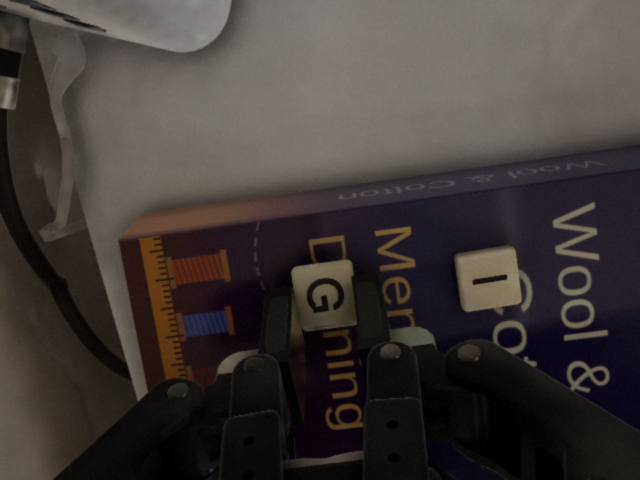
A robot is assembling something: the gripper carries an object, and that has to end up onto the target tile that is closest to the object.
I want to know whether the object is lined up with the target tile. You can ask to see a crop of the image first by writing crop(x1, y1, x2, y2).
crop(220, 200, 400, 380)
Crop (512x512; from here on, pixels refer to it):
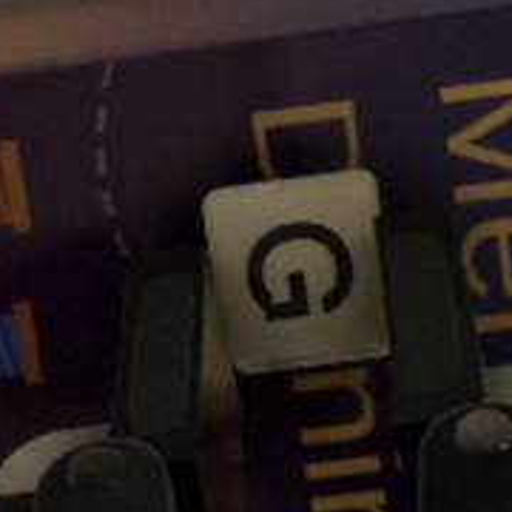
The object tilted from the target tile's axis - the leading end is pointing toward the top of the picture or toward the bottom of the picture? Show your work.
Leading end at (300, 263)
10 mm back along its center line: (297, 277)
If it were straight, that would be at (297, 287)
The difference has a component of 9.0 px toward the top of the picture
At about 9.17 px/mm, that's 9.0 / 9.17 = 1.0 mm
Its tail end leans asin(1.0 / 10) = 6° that way, so its leading end points toward the bottom of the picture
Final answer: down
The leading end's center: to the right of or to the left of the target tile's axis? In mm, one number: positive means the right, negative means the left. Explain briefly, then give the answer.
Leading end at (300, 263), target tile at (305, 287)
Gap along the axis ≈ 5.9 mm
Pushed straight on, it lands at (302, 251)
Its miss has a component of 3.4 px to the left
Scale that way ≈ 8.71 px/mm
Offset = 3.4 / 8.71 = 0.4 mm
Final answer: -0.4
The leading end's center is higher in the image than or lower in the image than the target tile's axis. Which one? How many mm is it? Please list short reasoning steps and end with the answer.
Leading end at (300, 263), target tile at (305, 287)
Gap along the axis ≈ 5.9 mm
Pushed straight on, it lands at (302, 251)
Its miss has a component of 36.3 px toward the top of the picture
Scale that way ≈ 8.47 px/mm
Offset = 36.3 / 8.47 = 4.3 mm
Final answer: 4.3 mm higher
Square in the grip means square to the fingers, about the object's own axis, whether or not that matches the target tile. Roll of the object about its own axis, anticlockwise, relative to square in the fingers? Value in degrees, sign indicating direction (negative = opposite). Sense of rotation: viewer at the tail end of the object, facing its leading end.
0
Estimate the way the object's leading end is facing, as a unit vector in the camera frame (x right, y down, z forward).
[0.04, -0.06, 1.00]
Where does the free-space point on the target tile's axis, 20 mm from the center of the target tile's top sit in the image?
(300, 337)
